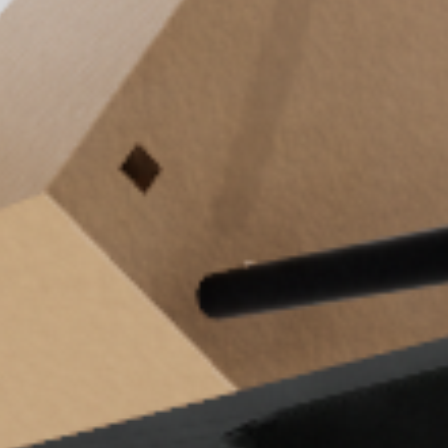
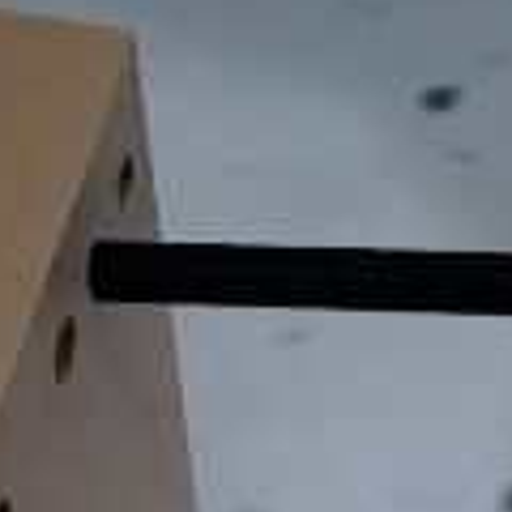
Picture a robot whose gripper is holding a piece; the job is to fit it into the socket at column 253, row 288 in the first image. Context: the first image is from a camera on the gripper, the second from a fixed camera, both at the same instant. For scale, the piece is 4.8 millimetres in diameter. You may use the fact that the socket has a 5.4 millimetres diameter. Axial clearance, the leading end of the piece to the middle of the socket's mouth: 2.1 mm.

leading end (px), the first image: (217,296)
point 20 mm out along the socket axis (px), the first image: (387,252)
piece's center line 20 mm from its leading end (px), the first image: (330,275)
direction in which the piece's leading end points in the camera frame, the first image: [-0.47, 0.08, 0.88]
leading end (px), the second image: (97,271)
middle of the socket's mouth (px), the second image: (65,351)
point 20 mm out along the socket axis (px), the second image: (312,393)
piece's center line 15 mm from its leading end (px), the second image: (284,277)
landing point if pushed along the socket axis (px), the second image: (71,266)
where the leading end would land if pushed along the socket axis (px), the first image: (204,300)
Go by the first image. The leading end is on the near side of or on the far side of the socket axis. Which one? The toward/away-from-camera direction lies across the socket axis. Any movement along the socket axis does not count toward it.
near side
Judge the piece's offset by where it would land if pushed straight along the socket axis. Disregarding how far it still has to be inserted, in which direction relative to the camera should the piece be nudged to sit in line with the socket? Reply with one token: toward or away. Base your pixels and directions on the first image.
away
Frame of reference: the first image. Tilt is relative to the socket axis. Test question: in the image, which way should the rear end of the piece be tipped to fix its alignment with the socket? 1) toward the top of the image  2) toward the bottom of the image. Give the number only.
1
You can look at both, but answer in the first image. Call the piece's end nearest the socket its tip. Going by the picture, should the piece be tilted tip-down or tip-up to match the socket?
tip-down
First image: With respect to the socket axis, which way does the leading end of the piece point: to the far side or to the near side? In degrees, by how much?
8.4° to the far side
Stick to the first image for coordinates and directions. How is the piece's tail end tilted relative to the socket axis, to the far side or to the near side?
near side
